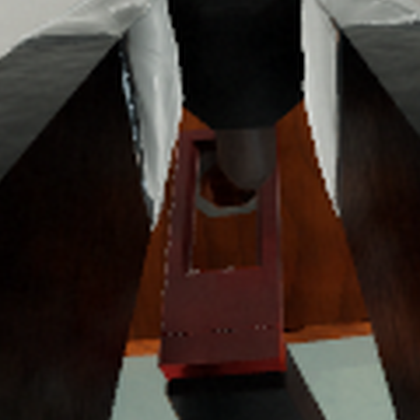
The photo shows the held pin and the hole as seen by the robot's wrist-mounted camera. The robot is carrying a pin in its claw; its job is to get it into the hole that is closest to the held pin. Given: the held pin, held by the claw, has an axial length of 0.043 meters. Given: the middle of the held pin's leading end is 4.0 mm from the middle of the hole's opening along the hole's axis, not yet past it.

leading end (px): (249, 176)
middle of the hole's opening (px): (224, 200)
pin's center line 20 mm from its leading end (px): (241, 88)
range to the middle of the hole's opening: 13.6 cm
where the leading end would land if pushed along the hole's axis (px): (255, 193)

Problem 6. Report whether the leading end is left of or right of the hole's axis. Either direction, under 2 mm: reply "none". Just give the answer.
right

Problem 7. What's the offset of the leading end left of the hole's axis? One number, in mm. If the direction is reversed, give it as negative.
-4.7

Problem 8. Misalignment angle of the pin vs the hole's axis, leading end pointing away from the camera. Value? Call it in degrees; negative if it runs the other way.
9

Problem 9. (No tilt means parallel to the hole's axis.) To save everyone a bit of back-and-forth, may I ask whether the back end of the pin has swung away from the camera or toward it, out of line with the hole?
Toward

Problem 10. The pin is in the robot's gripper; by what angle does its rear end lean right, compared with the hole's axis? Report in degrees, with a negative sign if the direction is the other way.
7

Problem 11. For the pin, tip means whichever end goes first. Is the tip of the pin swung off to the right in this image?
No.
